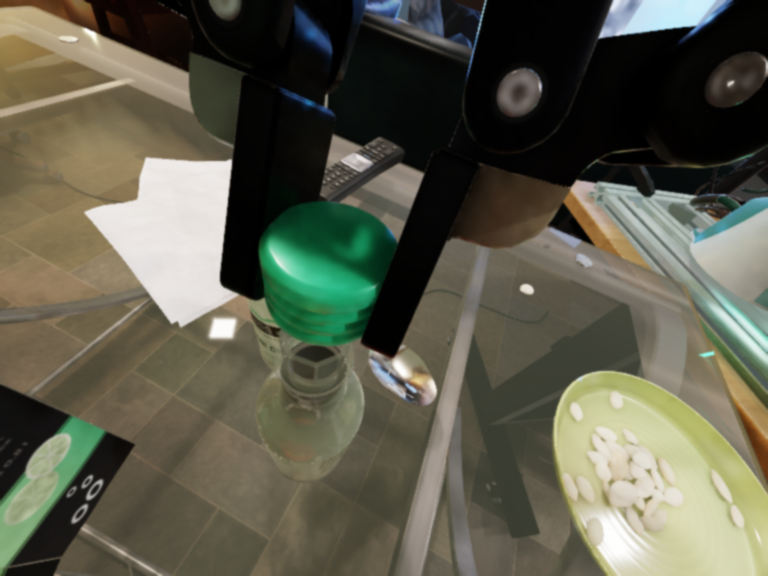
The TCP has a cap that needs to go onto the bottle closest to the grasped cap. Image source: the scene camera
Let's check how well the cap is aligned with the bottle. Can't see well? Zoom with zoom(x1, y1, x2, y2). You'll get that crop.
zoom(210, 200, 440, 430)
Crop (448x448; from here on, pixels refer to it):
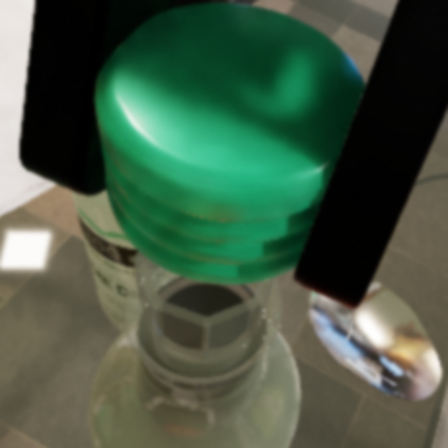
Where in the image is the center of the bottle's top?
(208,259)
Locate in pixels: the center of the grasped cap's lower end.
(230,186)
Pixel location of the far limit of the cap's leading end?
(236,106)
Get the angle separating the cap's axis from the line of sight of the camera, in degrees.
37°
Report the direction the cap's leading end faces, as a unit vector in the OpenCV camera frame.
[-0.21, 0.61, 0.76]
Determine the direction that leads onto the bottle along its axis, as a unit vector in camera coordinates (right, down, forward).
[-0.21, 0.60, 0.77]
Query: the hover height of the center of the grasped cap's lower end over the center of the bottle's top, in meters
0.0210 m
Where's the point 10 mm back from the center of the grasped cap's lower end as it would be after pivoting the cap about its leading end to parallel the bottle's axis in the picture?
(236,129)
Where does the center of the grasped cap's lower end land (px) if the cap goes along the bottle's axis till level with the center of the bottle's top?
(220,271)
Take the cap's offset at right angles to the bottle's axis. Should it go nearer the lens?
No
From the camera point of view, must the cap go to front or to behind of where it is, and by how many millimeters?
To behind, 1.9 mm
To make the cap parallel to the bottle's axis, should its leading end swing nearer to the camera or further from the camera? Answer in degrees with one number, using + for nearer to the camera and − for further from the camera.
-1
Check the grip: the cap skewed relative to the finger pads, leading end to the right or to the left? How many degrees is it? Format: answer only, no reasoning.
left, 2°
